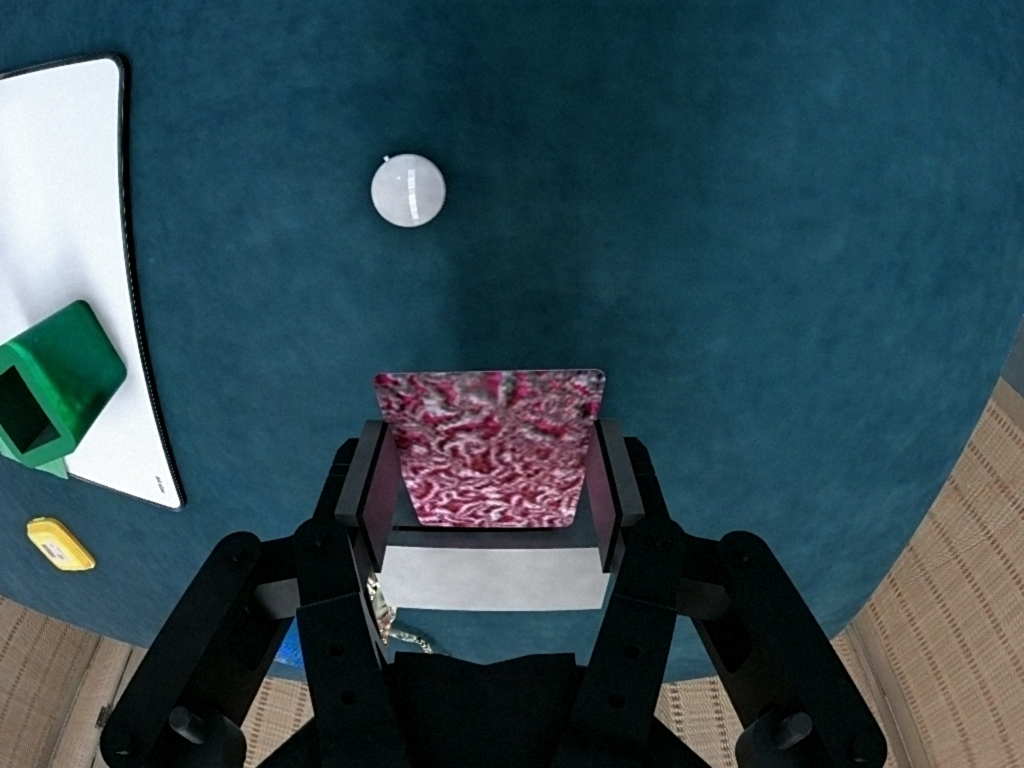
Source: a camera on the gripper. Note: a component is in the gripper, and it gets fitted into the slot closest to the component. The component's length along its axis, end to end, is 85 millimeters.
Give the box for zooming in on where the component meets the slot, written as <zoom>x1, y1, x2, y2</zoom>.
<zoom>300, 180, 690, 570</zoom>
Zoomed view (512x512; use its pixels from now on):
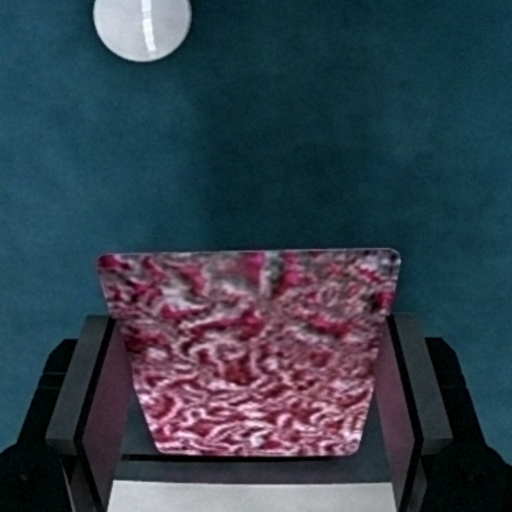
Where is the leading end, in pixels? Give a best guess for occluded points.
[257, 455]
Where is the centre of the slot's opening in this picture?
[225, 459]
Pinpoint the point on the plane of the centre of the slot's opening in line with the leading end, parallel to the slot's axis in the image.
[257, 466]
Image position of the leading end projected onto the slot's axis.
[224, 448]
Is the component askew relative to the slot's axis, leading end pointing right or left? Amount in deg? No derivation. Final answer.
right, 1.1°
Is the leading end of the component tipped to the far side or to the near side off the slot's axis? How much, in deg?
far side, 14.9°
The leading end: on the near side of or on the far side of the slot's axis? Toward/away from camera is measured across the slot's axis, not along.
near side
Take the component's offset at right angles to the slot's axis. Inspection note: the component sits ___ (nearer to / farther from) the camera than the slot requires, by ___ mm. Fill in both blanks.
Nearer to, 3.2 mm
